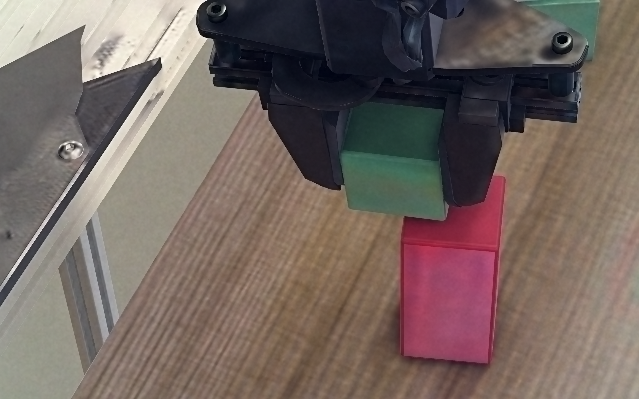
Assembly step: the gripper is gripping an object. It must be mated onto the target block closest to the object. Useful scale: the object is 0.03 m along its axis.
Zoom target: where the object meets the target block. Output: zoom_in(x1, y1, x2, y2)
zoom_in(250, 60, 580, 390)
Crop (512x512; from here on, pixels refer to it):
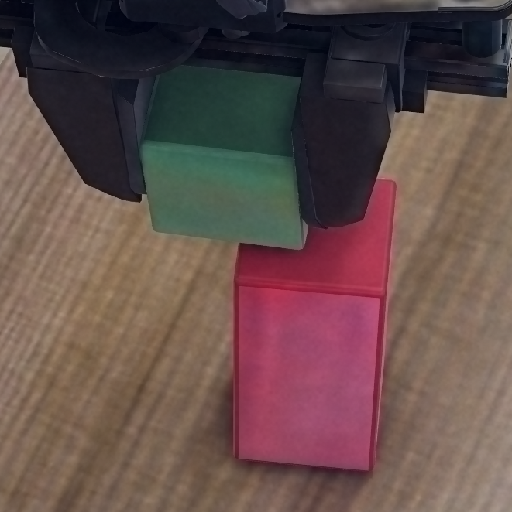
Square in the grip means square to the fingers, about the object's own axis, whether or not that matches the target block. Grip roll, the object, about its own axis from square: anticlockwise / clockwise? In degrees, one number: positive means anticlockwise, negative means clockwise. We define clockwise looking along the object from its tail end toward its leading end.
-1
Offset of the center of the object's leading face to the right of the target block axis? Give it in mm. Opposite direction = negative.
-14.5
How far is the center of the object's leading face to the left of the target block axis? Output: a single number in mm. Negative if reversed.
14.5
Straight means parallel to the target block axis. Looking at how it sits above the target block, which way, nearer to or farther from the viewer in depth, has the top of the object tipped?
Toward the viewer
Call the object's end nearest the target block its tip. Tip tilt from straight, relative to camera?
6° away from the camera.
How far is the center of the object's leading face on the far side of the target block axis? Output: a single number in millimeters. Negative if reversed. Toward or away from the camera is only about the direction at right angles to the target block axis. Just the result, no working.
5.0
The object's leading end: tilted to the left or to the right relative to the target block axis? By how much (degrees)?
right, 4°
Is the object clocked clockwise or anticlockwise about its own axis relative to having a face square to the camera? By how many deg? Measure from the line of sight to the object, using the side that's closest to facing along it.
clockwise, 16°
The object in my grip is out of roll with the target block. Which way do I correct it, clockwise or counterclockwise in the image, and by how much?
Counterclockwise, by 5°.
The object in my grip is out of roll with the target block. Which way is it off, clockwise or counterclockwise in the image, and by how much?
Clockwise, by 5°.
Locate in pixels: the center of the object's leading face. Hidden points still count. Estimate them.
(241, 179)
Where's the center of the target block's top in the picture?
(316, 227)
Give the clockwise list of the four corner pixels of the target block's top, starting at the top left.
(248, 163), (397, 176), (386, 294), (232, 280)
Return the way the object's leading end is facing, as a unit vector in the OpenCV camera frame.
[0.10, 0.55, 0.83]
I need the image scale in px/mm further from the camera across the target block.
4.0
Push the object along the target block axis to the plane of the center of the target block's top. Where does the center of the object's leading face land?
(241, 205)
